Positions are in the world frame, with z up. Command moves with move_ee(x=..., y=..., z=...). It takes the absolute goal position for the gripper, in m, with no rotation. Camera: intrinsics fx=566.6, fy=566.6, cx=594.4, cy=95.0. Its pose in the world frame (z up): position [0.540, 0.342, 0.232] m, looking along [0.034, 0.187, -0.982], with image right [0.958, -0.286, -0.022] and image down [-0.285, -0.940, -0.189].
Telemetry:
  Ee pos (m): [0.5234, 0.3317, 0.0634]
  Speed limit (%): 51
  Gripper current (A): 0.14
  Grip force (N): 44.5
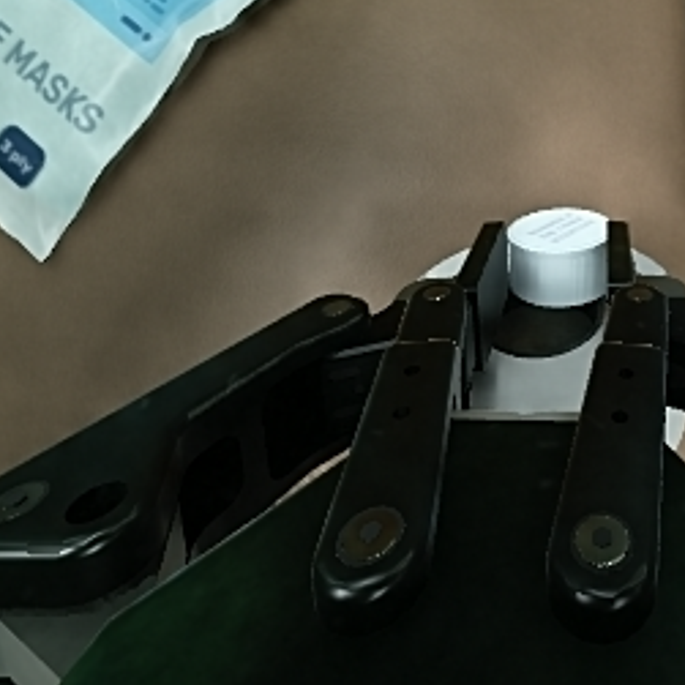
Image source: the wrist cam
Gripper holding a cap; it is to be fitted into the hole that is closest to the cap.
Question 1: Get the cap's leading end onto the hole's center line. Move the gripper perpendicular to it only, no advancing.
move_ee(x=0.5170, y=0.3323, z=0.0659)
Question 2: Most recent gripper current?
0.14 A
